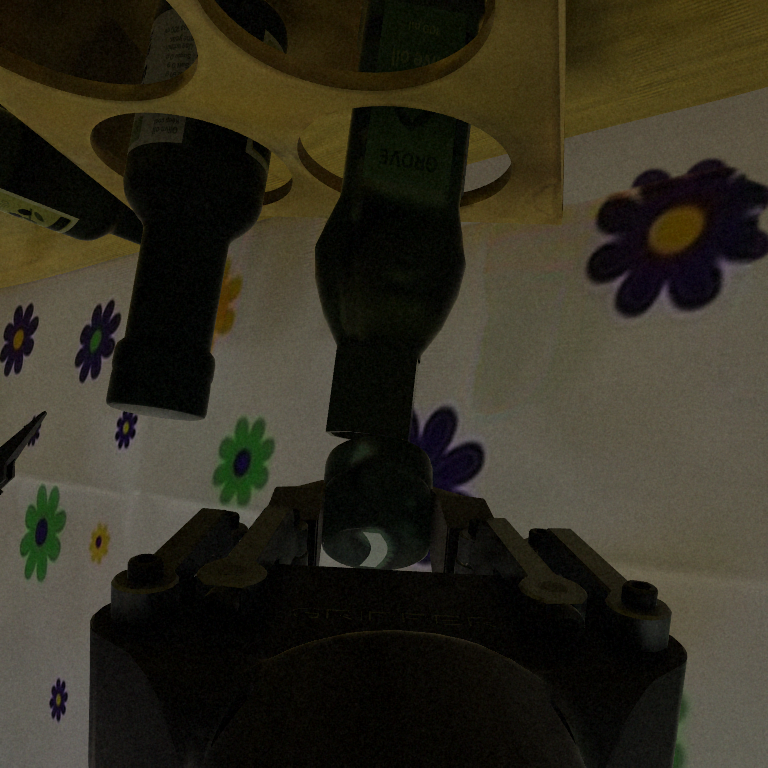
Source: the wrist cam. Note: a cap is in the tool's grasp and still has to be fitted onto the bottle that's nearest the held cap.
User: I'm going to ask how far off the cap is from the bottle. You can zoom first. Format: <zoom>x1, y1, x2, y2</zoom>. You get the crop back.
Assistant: <zoom>270, 410, 490, 630</zoom>
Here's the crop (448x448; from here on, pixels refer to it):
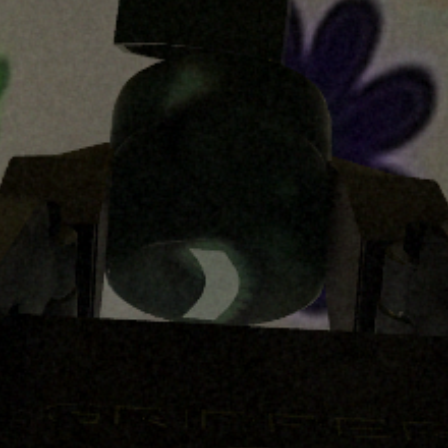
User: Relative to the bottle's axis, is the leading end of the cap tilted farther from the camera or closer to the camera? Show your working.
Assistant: If it were straight, the cap would be seen about 85° from end-on
It's seen about 59° from end-on
Its tail end leans 85 - 59 = 26° closer to the camera, so its leading end points farther from the camera
=> farther
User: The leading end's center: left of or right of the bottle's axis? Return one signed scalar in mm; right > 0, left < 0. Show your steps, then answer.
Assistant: Leading end at [222, 104], bottle at [200, 57]
Gap along the axis ≈ 6.6 mm
Pushed straight on, it lands at [227, 60]
Its miss has a component of 27.0 px right
Scale that way ≈ 6.77 px/mm
Offset = 27.0 / 6.77 = 4.0 mm
=> +4.0
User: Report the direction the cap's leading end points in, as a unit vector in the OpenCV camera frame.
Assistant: [0.03, -0.80, 0.60]
